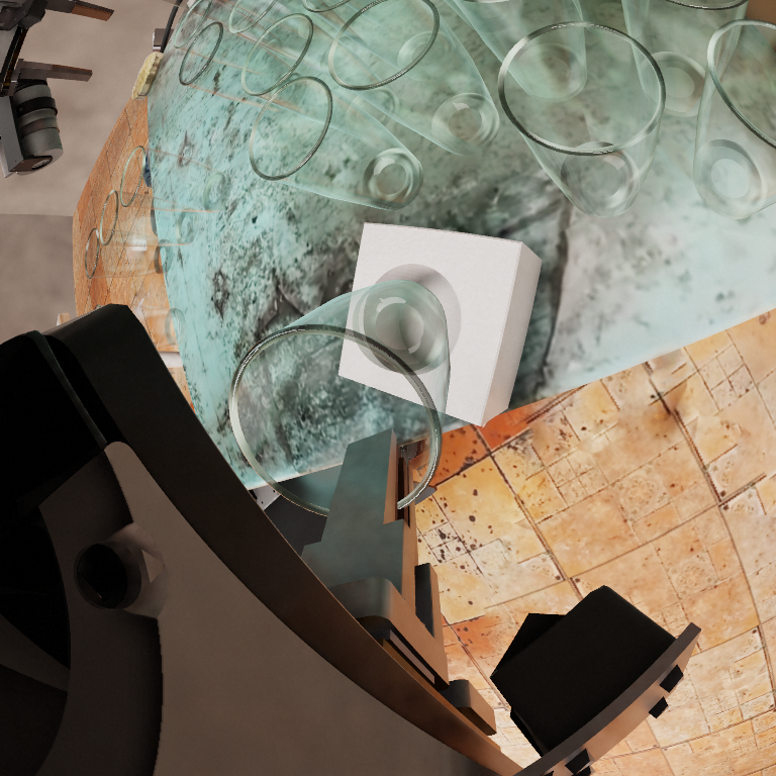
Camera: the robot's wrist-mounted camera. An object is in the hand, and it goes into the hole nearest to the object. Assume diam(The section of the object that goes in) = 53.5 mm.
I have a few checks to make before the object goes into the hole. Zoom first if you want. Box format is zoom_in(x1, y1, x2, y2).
zoom_in(150, 120, 560, 530)
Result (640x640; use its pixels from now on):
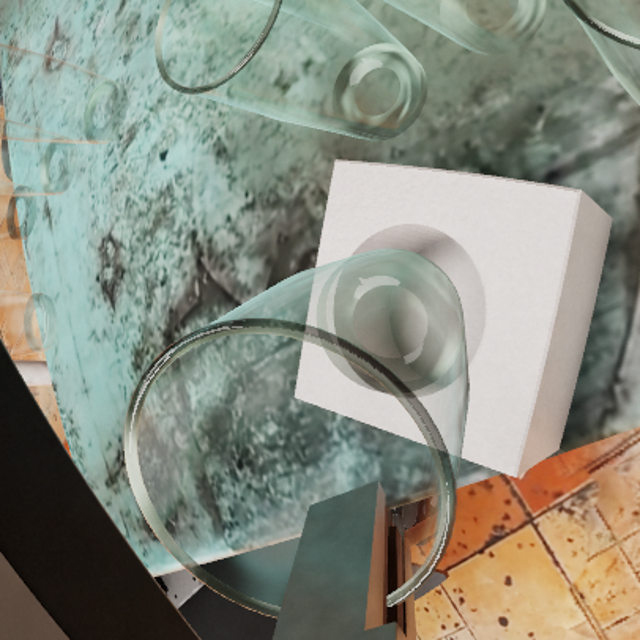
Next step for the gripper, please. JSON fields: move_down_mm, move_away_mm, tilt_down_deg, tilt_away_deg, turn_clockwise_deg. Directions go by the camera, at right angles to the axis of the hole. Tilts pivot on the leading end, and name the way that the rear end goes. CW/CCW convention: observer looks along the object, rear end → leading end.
{"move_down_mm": -2.2, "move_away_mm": 2.0, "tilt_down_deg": -16, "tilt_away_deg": 20, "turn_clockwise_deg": 0}
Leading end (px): (393,317)
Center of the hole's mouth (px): (404,310)
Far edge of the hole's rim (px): (333,309)
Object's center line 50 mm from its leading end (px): (355,371)
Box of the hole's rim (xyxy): [333, 223, 485, 398]
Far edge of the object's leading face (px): (326,321)
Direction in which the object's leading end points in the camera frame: [0.22, -0.42, 0.88]
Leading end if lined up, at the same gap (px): (388,310)
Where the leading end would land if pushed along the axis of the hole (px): (409,317)
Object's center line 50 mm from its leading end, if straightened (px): (292,316)
